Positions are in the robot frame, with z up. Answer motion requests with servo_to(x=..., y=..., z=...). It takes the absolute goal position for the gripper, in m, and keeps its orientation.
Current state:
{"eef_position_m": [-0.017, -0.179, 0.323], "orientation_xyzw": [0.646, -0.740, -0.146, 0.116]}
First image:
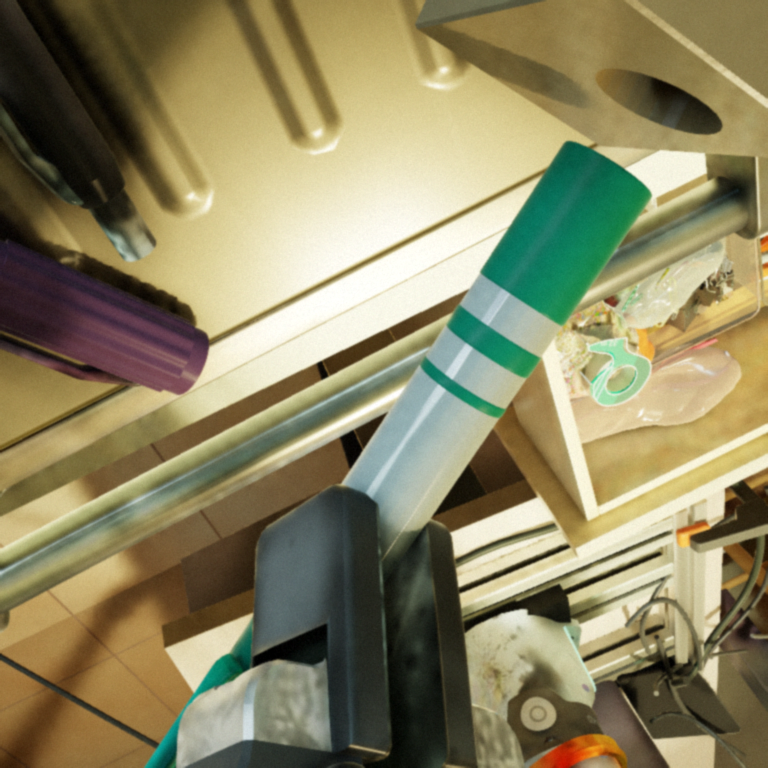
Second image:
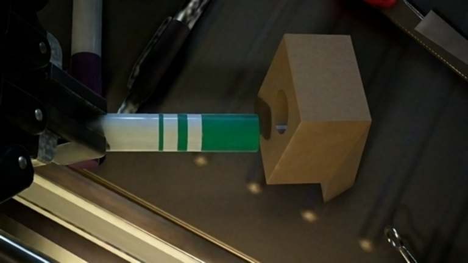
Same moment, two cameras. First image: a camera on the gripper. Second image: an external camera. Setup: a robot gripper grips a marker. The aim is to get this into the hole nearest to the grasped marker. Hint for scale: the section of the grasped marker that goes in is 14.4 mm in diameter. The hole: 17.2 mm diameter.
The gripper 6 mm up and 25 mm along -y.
servo_to(x=-0.017, y=-0.204, z=0.329)
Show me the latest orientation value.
[0.646, -0.740, -0.146, 0.116]
